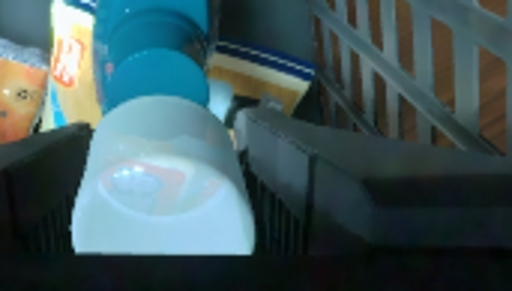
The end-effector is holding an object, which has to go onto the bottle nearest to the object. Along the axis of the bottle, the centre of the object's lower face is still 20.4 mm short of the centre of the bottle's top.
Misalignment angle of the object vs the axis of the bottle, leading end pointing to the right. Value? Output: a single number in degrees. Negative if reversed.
1
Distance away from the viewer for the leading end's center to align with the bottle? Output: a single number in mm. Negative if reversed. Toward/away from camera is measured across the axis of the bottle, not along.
-5.1
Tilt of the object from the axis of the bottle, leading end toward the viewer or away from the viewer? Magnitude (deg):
0°
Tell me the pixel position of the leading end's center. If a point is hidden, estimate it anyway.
(160, 160)
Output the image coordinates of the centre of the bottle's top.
(158, 97)
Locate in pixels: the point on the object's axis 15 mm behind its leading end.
(161, 201)
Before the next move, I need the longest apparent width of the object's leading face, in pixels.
150
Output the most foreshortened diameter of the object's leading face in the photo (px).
128
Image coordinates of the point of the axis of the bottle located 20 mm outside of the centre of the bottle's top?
(160, 139)
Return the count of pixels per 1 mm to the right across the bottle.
4.0
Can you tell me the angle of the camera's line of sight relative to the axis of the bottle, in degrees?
27
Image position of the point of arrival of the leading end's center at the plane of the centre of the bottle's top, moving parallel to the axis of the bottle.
(158, 116)
